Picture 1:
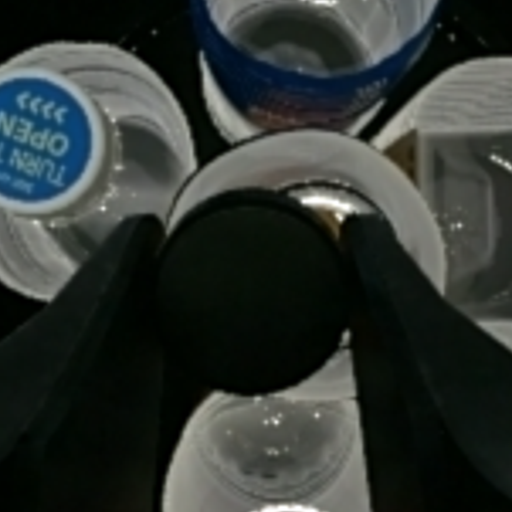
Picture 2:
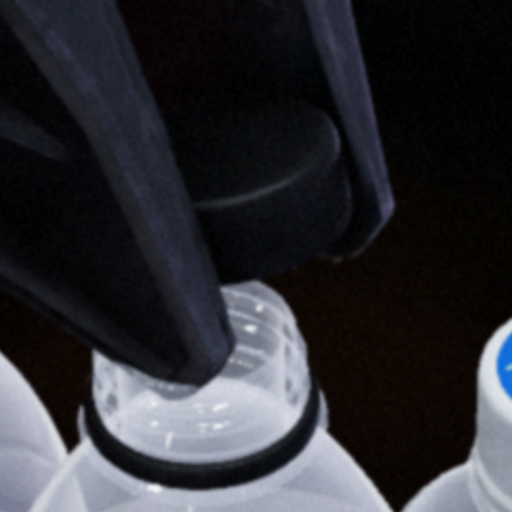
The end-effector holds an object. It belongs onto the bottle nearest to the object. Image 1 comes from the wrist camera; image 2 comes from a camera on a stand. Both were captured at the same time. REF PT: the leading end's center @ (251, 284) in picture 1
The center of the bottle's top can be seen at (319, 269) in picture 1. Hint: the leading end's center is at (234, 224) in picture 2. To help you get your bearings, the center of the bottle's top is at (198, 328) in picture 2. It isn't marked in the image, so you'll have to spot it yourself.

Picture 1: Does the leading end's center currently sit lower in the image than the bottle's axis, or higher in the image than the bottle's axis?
Lower
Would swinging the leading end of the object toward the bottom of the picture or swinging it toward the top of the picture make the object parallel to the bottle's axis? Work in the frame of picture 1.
Down
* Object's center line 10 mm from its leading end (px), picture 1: (249, 299)
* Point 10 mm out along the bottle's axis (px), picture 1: (323, 270)
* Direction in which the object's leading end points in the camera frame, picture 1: [0.02, -0.26, 0.96]
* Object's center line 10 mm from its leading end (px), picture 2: (221, 157)
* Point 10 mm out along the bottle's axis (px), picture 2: (195, 267)
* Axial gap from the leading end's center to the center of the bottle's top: 8.8 mm
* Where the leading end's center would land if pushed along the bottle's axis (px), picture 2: (236, 278)
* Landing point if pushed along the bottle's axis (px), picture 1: (252, 282)
